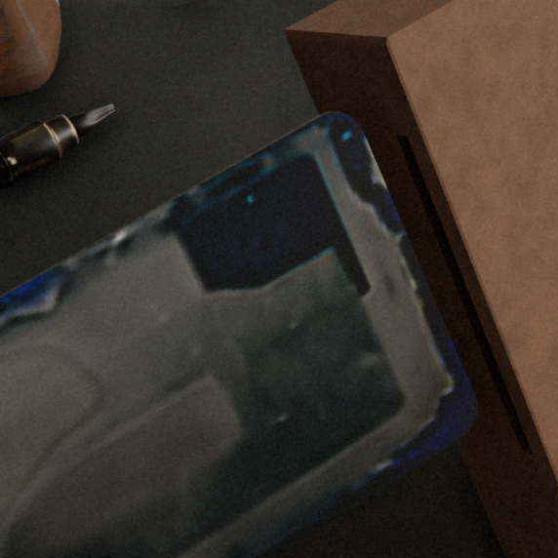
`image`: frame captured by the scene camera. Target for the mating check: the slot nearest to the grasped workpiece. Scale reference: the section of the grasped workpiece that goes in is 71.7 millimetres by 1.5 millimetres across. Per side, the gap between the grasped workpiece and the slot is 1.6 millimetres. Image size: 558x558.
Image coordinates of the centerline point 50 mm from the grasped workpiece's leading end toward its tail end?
(204, 401)

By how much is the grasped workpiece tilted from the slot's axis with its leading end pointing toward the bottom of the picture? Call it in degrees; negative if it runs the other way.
-0.6

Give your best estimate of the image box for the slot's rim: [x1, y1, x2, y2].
[396, 134, 533, 455]

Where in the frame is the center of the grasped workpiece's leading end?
(420, 264)

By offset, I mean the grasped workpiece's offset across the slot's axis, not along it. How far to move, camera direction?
10.9 mm away from the camera.

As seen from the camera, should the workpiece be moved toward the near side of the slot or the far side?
far

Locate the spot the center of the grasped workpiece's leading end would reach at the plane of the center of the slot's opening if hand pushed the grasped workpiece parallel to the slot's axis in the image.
(455, 242)

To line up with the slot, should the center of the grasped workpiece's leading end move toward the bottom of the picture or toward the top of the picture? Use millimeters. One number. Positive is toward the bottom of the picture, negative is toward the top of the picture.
11.2

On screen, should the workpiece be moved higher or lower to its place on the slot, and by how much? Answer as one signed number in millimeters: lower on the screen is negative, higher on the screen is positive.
-11.2 mm

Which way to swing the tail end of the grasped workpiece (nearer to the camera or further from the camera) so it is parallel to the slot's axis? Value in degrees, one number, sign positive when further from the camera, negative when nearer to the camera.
-0.6

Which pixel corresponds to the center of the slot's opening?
(467, 302)

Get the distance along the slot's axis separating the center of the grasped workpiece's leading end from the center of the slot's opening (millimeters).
8.6 mm

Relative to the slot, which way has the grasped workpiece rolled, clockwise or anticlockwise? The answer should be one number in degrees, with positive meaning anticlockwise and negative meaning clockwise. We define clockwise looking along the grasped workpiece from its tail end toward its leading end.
1.4

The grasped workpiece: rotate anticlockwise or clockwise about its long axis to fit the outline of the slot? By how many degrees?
Clockwise, 1.4°
